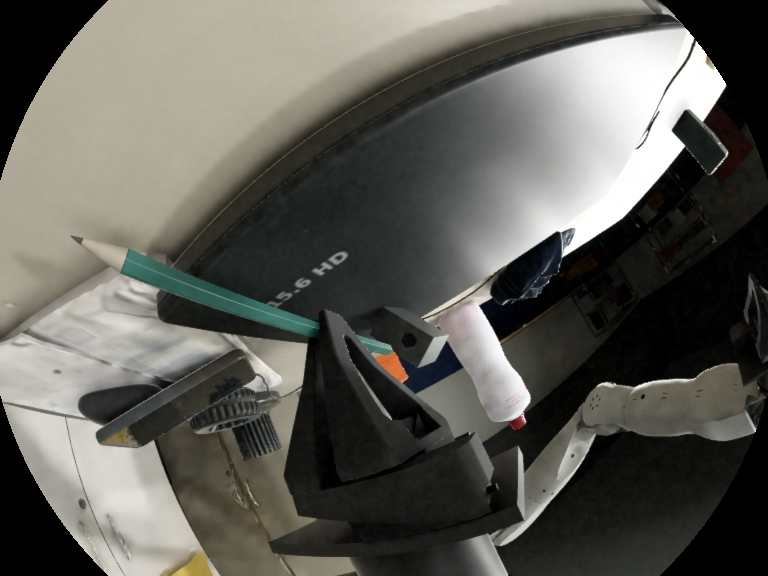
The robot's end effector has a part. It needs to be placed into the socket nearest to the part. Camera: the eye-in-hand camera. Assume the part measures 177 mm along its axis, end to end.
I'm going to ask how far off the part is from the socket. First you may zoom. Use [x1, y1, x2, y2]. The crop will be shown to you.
[350, 290, 450, 390]
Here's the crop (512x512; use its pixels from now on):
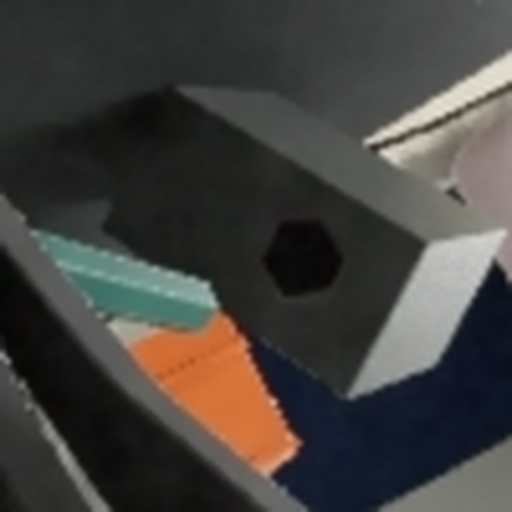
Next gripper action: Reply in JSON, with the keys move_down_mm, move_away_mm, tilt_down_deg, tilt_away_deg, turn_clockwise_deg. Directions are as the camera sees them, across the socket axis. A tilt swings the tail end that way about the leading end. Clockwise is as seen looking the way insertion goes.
{"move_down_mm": -4.0, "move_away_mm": -5.0, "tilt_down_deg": 11, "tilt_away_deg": 6, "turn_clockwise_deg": 0}
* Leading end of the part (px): [195, 308]
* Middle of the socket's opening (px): [302, 260]
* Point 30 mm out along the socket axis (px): [198, 276]
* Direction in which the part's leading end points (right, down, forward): [0.46, 0.31, 0.83]
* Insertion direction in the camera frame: [0.52, 0.10, 0.85]
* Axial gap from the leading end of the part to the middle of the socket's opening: 0.0236 m
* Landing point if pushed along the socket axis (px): [276, 292]
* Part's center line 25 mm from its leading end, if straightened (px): [87, 327]
